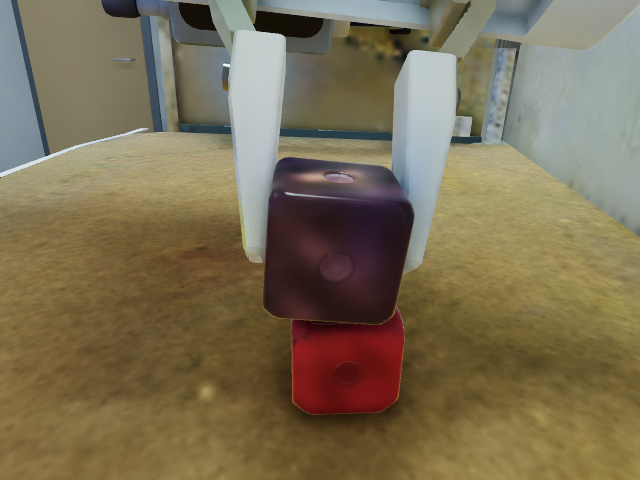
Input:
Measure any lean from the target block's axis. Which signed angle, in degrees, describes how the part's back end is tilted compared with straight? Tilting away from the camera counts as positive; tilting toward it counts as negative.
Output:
-2.6°
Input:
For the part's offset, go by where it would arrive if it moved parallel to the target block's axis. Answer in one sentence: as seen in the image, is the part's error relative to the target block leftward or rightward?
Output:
Its error is leftward.
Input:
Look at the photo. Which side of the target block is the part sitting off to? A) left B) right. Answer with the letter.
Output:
A
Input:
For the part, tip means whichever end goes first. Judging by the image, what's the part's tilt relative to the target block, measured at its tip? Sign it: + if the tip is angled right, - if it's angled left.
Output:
-5.2°
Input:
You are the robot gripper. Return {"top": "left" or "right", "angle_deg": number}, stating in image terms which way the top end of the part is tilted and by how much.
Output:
{"top": "right", "angle_deg": 5.2}
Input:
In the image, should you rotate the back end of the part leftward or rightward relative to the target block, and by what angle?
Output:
Leftward, 5.2°
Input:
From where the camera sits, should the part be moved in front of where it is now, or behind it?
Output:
behind
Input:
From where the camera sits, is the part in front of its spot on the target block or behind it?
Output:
in front
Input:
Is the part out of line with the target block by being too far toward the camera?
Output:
Yes
